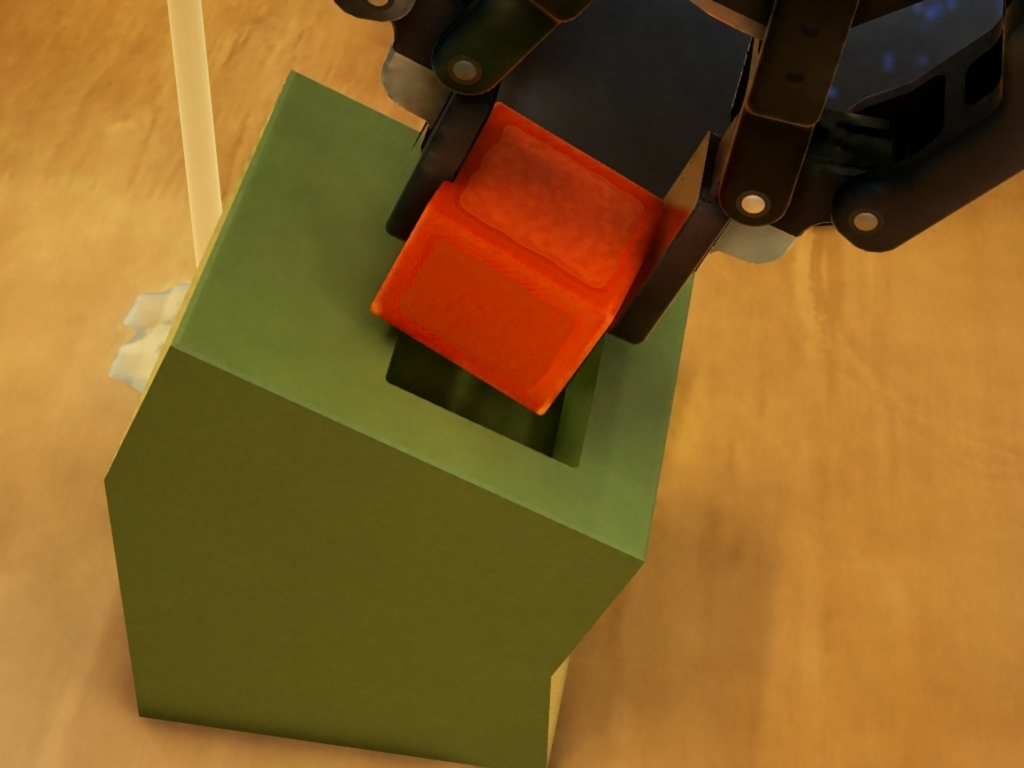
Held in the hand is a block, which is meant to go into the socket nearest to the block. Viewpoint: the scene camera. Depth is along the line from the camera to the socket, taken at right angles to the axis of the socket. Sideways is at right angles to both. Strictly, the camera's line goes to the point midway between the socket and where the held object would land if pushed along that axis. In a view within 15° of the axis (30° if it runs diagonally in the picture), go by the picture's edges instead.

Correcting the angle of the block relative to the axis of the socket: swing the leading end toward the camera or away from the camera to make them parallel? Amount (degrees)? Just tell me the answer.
3° toward
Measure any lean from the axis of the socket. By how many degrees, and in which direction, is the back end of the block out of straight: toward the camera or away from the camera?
3°, toward the camera
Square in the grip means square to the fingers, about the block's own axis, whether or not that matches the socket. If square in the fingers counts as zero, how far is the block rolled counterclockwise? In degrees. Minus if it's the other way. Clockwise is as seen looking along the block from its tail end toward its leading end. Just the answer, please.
-11
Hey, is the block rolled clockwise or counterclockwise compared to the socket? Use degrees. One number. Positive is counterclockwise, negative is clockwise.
-10
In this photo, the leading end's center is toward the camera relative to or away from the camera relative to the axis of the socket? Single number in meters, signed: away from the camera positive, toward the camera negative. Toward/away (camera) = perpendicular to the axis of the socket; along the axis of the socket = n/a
0.0042
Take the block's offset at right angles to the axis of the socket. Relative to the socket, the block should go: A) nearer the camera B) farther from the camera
A
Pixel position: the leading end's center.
(491, 303)
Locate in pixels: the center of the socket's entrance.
(500, 353)
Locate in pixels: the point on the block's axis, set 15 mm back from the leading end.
(523, 252)
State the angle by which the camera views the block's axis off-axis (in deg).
47
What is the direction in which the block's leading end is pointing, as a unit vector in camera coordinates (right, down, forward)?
[-0.39, 0.59, 0.71]
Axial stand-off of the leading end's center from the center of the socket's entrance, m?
0.0054 m
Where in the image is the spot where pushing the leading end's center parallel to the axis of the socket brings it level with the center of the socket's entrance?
(480, 321)
